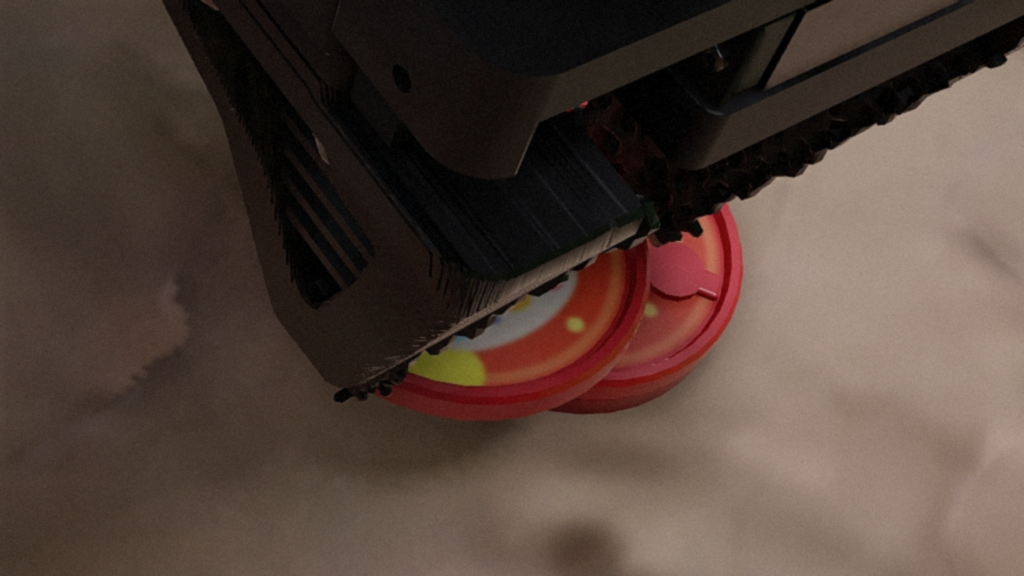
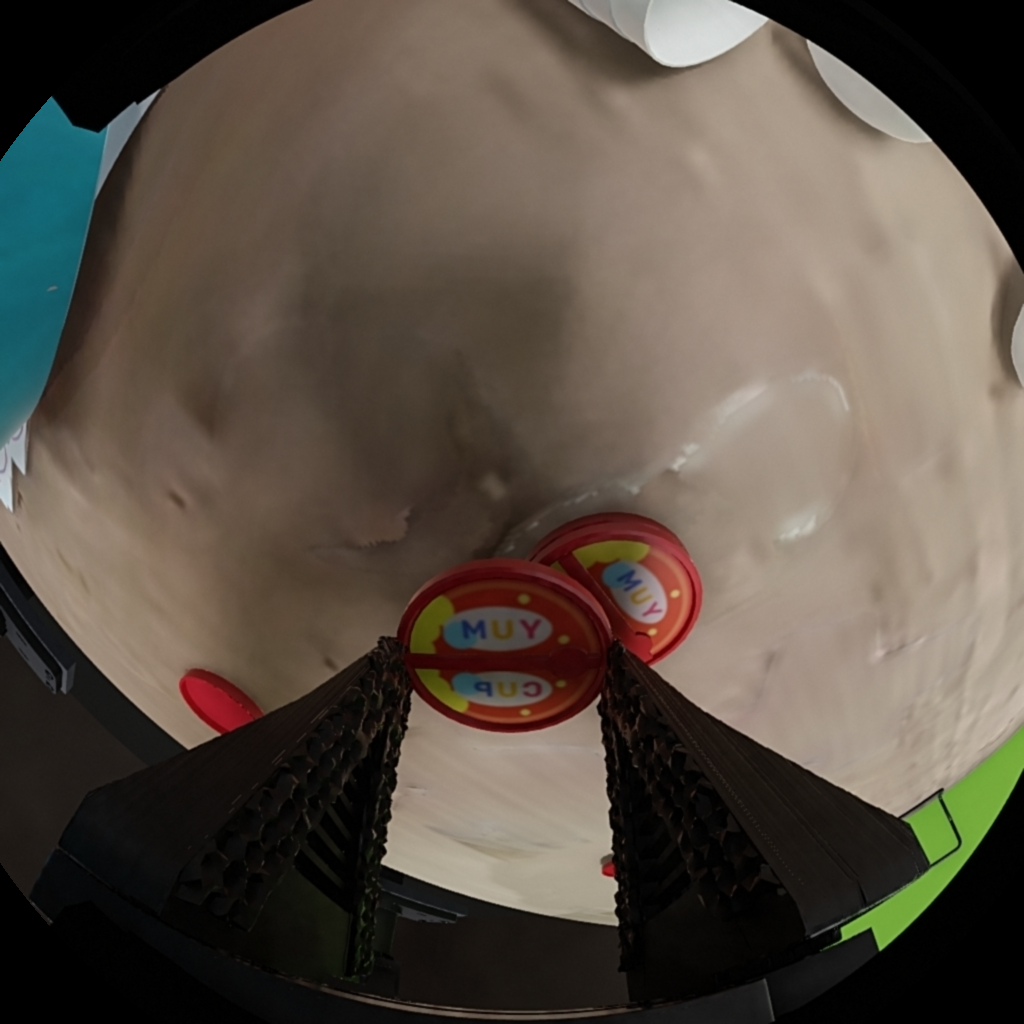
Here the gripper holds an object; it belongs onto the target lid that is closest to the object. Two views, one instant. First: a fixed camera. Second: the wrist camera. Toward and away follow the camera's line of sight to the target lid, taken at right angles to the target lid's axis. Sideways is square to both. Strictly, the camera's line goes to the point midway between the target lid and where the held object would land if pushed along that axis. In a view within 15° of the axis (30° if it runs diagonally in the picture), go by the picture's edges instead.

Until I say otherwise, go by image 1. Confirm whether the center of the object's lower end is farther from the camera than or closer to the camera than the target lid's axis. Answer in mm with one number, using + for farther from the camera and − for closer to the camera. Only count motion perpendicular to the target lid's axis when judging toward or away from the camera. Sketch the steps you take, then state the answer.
Image 1: leading end at x=460, y=259, target lid at x=581, y=231
Image 2: leading end at x=504, y=652, target lid at x=611, y=616
Let g be the gap along the axis, d the offset away from image 1's camera, and s the offset to the right in image 1
s ≈ -13.3 mm
In image 1 it looks -10.7 mm out along the axis: 0.6 g + 0.8 d + 0.03 s = -10.7
In image 2 it looks 3.8 mm out along the axis: 0.66 g - 0.2 d + 0.72 s = 3.8
Solving: g = 13.3 mm, d = -22.9 mm
=> -22.9
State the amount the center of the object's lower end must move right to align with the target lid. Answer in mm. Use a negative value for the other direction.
13.3
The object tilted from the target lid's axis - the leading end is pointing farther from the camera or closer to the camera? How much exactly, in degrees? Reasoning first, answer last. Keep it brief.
Leading end at x=460, y=259
10 mm back along its center line: x=474, y=213
If it were straight, that would be at x=477, y=218
The difference has a component of 3.5 px farther from the camera
At about 6.34 px/mm, that's 3.5 / 6.34 = 0.6 mm
Its back end leans asin(0.6 / 10) = 3° that way, so its leading end points closer to the camera
=> 3 deg closer
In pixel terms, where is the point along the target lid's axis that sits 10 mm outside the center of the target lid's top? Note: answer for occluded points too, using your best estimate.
x=600, y=193
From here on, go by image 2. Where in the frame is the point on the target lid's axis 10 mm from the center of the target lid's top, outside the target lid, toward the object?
x=616, y=642
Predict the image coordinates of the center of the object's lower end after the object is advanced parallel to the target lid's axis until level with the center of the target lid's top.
x=508, y=616
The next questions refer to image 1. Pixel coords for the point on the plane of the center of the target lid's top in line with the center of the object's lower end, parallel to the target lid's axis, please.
x=438, y=310
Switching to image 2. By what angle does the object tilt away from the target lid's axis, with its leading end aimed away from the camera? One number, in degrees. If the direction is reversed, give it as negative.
5
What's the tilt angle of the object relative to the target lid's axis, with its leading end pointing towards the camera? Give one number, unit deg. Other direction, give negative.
-5
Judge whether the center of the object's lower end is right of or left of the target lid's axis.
Left
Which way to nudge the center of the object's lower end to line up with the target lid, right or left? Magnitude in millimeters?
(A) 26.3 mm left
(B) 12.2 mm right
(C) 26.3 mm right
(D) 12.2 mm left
C
